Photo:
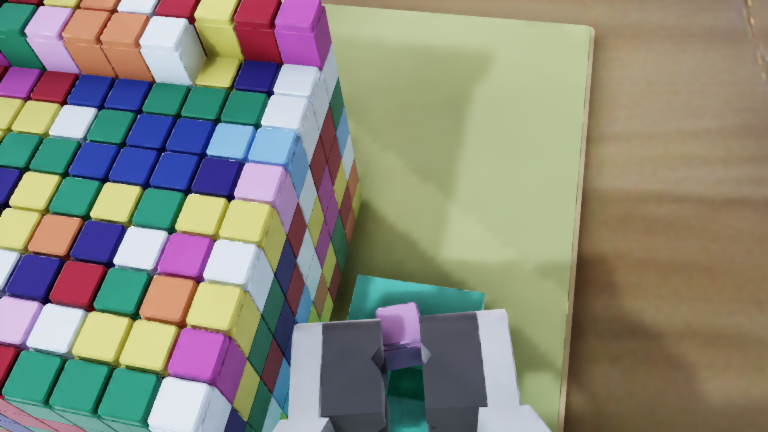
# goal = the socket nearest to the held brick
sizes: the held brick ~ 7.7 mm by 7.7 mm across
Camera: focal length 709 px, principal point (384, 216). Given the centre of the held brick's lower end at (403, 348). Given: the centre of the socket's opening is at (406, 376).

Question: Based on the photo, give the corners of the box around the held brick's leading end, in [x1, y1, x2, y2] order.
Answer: [379, 326, 427, 371]

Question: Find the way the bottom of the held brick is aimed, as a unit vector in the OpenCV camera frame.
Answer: [0.08, 0.54, 0.84]

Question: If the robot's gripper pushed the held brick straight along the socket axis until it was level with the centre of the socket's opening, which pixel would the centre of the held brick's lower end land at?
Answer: (405, 361)

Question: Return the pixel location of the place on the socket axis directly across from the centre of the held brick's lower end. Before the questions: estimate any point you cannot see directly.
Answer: (404, 363)

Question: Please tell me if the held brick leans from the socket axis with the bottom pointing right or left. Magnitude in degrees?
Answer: 0°

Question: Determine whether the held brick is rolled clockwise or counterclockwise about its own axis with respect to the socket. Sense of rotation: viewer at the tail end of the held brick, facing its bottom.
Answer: counterclockwise

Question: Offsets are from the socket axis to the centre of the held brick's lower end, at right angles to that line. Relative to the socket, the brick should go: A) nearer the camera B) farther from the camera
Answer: A

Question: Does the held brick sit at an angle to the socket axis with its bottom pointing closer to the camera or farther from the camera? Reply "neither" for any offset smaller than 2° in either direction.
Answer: neither

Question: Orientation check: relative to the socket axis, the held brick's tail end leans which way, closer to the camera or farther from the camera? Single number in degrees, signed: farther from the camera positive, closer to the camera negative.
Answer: 1

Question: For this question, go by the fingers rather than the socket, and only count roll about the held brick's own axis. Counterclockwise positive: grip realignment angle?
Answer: -7°

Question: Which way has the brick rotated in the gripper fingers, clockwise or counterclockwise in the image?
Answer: Counterclockwise
